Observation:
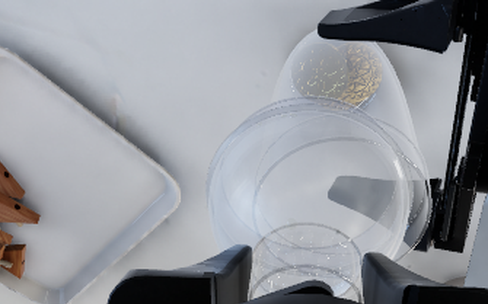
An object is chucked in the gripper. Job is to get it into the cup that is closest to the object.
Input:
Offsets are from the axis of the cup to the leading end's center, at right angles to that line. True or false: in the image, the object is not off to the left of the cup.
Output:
False
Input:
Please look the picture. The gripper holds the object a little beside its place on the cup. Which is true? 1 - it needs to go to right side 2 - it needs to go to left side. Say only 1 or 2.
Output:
1
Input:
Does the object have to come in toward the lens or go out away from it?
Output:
out
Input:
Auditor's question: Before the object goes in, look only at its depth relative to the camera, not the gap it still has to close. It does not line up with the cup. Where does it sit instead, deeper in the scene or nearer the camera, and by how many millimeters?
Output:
Nearer the camera, 22.2 mm
